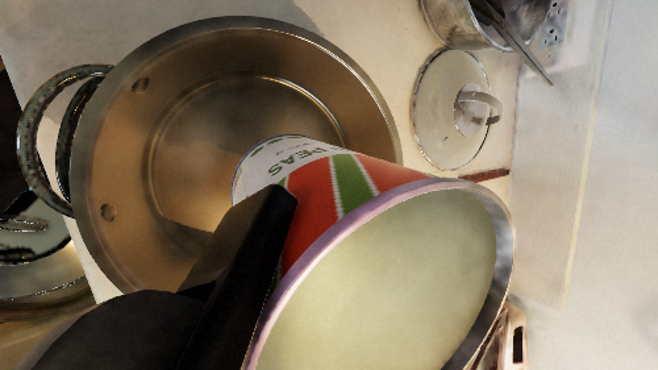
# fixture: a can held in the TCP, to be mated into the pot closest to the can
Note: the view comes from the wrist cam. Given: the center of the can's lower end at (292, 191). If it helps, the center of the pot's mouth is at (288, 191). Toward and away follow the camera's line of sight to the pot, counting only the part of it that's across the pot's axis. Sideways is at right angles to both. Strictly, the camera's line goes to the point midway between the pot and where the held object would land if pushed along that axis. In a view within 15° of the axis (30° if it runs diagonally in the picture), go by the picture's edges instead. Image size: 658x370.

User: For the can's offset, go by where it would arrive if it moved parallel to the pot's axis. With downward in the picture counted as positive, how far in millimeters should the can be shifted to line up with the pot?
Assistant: +1.5 mm

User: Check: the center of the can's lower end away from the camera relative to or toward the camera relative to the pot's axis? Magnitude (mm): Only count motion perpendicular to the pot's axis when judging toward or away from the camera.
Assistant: Toward, 1.5 mm

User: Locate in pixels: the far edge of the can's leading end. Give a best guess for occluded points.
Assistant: (332, 214)

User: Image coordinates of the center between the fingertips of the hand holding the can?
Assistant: (353, 249)

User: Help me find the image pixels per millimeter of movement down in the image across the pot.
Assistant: 1.4

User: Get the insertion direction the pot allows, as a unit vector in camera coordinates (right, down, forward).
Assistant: [-0.45, -0.15, 0.88]

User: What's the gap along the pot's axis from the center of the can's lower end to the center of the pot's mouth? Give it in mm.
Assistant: Unclear from this far: probably 2 to 20 mm. A closer look would settle it.

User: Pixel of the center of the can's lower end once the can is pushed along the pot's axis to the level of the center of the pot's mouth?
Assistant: (288, 188)

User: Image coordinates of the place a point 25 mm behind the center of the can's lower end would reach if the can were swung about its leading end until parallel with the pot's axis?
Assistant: (304, 198)
